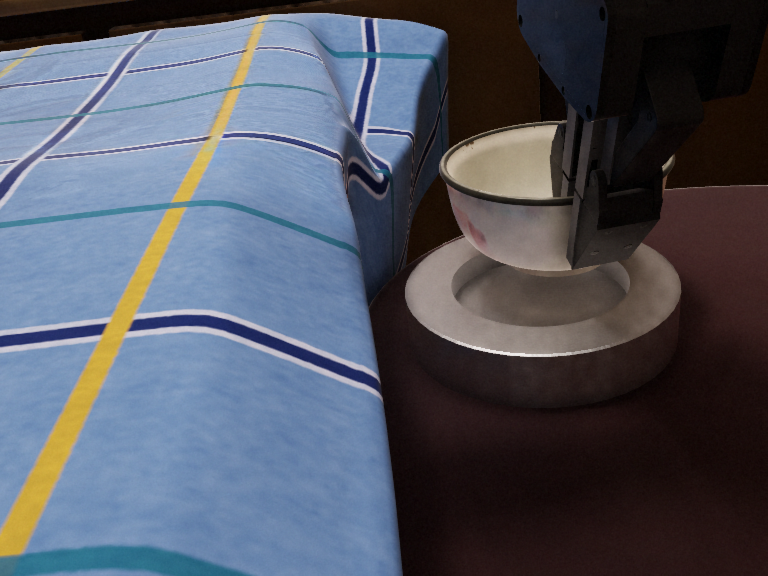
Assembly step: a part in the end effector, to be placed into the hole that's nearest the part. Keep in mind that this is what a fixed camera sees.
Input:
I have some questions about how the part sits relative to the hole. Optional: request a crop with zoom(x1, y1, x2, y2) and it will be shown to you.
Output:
zoom(390, 40, 760, 410)
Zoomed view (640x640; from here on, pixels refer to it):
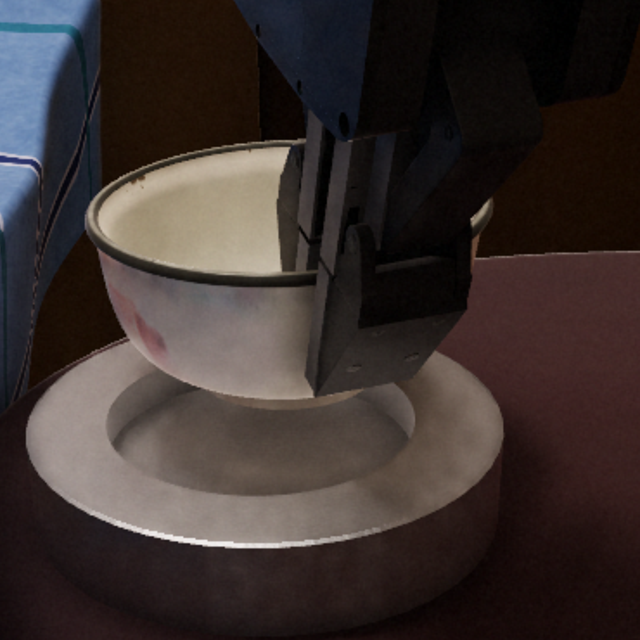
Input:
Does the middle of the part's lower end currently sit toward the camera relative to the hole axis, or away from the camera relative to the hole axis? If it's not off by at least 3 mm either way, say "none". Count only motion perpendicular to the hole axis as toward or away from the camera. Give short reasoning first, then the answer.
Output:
Lower end at x=285, y=368, hole at x=257, y=415
Gap along the axis ≈ 1.3 mm
Pushed straight in, it lands at x=285, y=372
Its miss has a component of 43.1 px away from the camera
Scale that way ≈ 1.67 px/mm
Offset = 43.1 / 1.67 = 25.8 mm
=> away
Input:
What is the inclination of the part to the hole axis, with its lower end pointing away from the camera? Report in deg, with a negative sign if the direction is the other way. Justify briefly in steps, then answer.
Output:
If it were straight, the part would be seen about 63° from end-on
It's seen about 64° from end-on
Its rear end leans 64 - 63 = 1° away from the camera, so its lower end points toward the camera
=> -1
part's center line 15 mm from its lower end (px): x=284, y=320
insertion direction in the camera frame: [0.11, 0.87, 0.48]
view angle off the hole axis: 61°
